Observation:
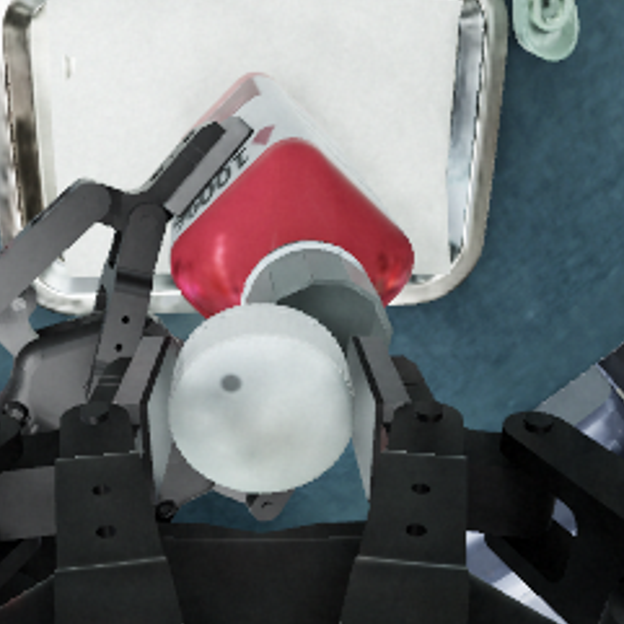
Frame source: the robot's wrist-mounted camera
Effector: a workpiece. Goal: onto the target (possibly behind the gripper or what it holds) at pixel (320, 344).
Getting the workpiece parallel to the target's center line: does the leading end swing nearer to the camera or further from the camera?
nearer
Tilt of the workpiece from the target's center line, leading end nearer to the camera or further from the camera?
further
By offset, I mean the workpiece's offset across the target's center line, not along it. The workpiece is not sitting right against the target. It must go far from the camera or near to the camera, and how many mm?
Near to the camera, by 4 mm.
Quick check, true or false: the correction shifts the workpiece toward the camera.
True
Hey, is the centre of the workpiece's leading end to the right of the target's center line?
no
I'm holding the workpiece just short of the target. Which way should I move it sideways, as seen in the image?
Right.
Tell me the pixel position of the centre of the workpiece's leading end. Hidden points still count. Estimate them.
(261, 382)
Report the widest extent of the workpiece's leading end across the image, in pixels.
173
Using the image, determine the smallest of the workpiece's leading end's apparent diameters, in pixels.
151
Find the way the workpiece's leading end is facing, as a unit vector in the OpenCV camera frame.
[-0.05, -0.31, 0.95]
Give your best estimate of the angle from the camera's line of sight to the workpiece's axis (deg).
28.6
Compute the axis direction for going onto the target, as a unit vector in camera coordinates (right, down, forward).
[-0.12, -0.42, 0.90]
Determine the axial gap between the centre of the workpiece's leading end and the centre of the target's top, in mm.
4
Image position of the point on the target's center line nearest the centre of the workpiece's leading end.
(323, 353)
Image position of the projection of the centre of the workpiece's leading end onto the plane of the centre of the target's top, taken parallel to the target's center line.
(259, 372)
